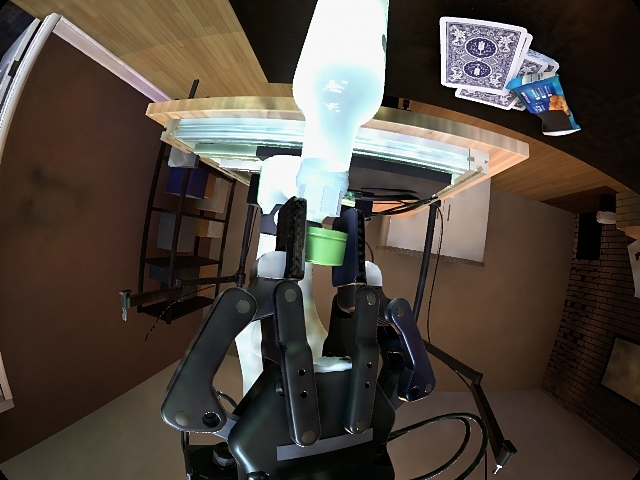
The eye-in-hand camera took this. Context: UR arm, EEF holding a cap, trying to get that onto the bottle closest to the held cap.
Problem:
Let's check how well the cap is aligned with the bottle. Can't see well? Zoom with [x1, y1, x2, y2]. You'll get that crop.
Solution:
[270, 180, 370, 280]
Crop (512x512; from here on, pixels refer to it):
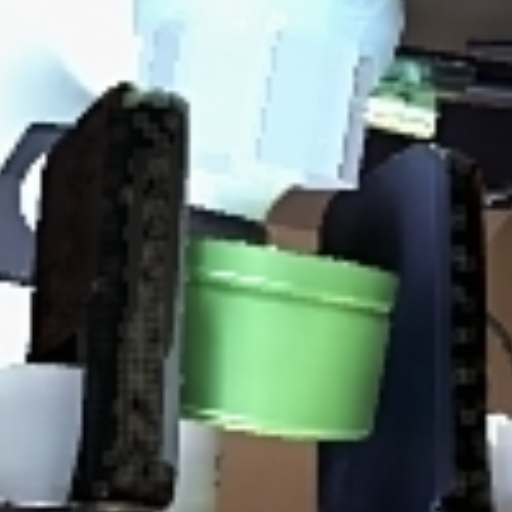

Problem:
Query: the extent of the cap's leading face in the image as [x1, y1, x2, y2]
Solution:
[115, 227, 397, 276]

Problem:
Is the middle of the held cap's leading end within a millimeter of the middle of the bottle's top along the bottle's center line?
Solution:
No

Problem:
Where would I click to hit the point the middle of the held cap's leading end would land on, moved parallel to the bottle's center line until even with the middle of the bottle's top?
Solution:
(269, 175)

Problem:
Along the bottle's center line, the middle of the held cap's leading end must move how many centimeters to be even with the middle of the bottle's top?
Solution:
0.7 cm

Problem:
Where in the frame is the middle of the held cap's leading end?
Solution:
(257, 252)

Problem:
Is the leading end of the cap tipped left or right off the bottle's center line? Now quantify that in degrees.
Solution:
0.0°

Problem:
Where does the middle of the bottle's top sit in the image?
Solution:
(239, 168)

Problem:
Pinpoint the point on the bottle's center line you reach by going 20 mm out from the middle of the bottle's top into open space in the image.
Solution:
(205, 378)

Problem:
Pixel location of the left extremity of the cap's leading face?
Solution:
(115, 228)

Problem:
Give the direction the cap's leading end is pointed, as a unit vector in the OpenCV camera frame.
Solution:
[0.16, -0.99, 0.00]

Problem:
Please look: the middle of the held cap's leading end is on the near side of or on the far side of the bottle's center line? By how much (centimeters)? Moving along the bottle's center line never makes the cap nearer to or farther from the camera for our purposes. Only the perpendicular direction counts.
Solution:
Can't tell exactly from this view: somewhere between 1.7 cm to the near side and 0.6 cm to the far side. A closer look or another angle would help.
